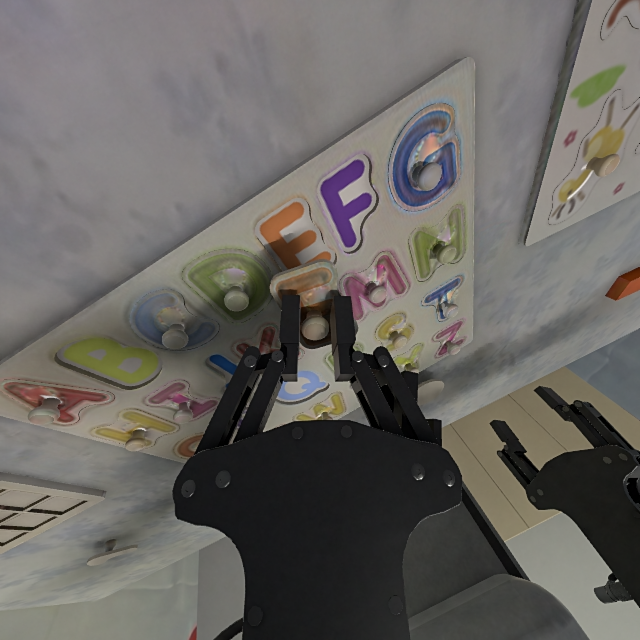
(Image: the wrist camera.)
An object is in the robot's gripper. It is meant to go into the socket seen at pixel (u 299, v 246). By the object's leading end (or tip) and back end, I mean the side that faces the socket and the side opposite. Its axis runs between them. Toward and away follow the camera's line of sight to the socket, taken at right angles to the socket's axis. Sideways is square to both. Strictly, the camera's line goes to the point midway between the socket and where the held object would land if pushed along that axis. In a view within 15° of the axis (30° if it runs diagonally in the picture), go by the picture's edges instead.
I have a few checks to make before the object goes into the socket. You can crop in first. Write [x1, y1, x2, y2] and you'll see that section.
[140, 110, 390, 360]
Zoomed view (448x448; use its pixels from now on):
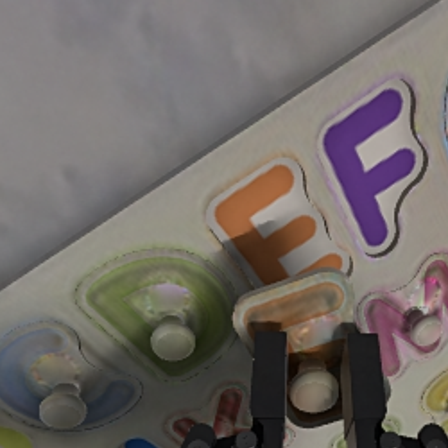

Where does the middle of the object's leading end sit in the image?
(317, 353)

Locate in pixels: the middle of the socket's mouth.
(285, 245)

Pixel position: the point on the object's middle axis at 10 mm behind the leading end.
(318, 376)

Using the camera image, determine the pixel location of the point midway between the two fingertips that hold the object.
(314, 353)

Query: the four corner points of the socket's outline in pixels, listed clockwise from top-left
(194, 212), (289, 143), (359, 272), (282, 324)

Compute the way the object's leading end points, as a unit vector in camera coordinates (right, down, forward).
[-0.06, -0.60, 0.80]

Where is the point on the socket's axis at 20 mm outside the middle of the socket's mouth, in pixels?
(304, 274)

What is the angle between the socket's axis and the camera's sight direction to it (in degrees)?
27 degrees

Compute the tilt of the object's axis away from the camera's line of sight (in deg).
34 degrees

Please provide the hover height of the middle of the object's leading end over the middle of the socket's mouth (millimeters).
35.6 mm

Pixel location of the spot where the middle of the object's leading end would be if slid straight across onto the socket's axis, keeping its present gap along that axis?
(323, 303)

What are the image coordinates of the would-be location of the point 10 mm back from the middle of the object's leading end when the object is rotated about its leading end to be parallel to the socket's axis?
(329, 376)

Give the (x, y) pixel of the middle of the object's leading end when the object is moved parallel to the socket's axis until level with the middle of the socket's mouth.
(283, 290)

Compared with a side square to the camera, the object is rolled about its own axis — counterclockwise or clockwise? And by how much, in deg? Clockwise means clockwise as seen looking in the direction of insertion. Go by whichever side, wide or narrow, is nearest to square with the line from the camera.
Counterclockwise, 17 degrees

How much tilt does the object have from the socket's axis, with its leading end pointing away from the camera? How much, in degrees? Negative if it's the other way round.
9

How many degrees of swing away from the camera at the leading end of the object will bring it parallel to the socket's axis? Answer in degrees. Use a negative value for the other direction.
-9

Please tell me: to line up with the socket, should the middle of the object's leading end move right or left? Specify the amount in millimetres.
Right, 7.8 mm

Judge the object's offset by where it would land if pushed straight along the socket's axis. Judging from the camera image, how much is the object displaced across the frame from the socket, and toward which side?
7.8 mm toward the left

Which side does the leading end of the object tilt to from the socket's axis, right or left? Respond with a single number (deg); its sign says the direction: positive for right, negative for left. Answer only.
12

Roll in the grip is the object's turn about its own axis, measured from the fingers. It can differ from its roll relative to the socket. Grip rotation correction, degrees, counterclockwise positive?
-23°

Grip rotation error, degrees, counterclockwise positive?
+23°

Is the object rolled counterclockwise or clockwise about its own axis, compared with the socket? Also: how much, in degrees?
Clockwise, 8 degrees

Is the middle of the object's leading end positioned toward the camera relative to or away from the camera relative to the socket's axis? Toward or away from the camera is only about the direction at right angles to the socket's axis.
Away
